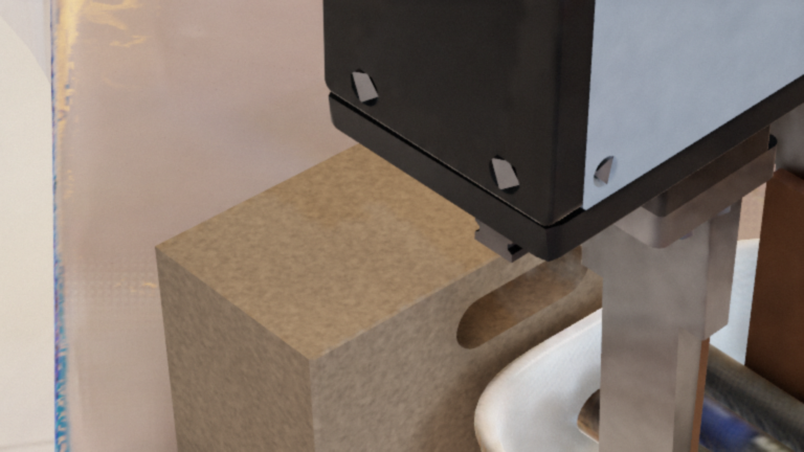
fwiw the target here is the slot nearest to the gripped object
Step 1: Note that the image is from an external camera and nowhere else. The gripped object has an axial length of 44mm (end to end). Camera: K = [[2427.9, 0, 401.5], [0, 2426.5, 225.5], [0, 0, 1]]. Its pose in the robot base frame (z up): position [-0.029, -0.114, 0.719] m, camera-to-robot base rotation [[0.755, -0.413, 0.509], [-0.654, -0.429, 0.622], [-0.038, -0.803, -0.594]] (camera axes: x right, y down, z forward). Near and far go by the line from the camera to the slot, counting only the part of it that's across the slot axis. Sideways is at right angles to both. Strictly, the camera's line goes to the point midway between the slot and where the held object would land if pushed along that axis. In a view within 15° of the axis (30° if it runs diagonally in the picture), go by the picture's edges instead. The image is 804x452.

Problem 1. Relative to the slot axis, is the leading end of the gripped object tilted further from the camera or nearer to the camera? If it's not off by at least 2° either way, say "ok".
Nearer

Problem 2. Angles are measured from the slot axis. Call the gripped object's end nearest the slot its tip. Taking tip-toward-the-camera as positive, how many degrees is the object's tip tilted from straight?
4 degrees

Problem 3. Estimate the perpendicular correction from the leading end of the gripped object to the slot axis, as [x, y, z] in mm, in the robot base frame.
[-5.5, 0.0, 8.8]

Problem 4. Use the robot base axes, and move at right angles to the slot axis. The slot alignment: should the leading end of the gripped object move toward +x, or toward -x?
-x

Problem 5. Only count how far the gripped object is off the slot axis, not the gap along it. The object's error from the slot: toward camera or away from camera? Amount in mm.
Away from camera, 10.3 mm.

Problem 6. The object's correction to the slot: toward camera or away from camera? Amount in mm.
Toward camera, 10.3 mm.

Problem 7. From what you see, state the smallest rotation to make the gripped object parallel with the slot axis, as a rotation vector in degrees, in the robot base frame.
[-3, 0, -2]

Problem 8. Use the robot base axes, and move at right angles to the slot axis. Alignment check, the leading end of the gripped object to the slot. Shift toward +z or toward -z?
+z

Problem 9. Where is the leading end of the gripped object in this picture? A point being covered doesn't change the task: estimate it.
(635, 379)

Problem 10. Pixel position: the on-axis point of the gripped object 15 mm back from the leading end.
(698, 421)

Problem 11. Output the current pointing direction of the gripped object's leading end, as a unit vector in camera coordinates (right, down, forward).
[-0.69, -0.45, 0.57]

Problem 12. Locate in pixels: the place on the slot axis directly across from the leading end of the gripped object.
(614, 355)

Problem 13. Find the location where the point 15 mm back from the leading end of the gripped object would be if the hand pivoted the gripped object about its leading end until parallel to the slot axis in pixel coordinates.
(696, 419)

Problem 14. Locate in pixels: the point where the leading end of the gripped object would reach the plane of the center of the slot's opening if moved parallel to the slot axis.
(546, 321)
